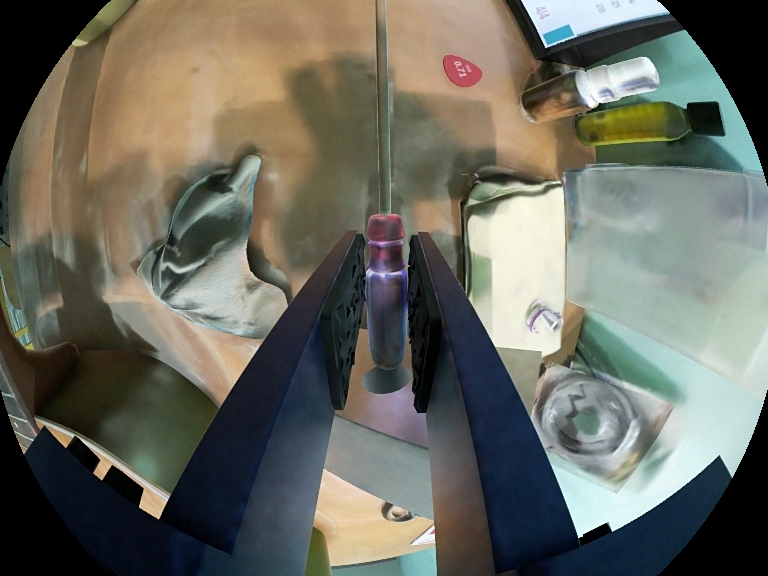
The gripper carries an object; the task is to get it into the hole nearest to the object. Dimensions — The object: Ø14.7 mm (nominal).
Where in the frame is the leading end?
(387, 362)

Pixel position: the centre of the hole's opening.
(386, 377)

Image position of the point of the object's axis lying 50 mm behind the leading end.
(385, 235)

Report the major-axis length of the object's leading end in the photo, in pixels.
31 px

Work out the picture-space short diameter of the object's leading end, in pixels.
18 px

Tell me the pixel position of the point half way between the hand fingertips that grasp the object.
(386, 268)

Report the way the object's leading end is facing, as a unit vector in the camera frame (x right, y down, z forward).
[0.02, 0.94, 0.35]

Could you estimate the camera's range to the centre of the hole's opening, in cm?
11.2 cm

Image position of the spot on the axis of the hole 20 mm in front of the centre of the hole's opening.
(377, 335)

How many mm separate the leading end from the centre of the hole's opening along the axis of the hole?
5.9 mm

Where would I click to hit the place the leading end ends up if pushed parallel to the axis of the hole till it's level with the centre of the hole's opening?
(390, 373)

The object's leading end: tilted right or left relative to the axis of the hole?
Left

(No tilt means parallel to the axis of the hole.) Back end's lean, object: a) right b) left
a

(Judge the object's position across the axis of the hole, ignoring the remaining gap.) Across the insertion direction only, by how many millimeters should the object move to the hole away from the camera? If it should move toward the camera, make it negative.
-2.4 mm

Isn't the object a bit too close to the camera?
No

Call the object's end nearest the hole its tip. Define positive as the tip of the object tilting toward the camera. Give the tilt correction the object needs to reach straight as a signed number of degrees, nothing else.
3

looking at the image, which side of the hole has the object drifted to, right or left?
right

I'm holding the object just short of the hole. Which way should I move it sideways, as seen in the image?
Left.

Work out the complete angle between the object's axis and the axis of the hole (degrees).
9°
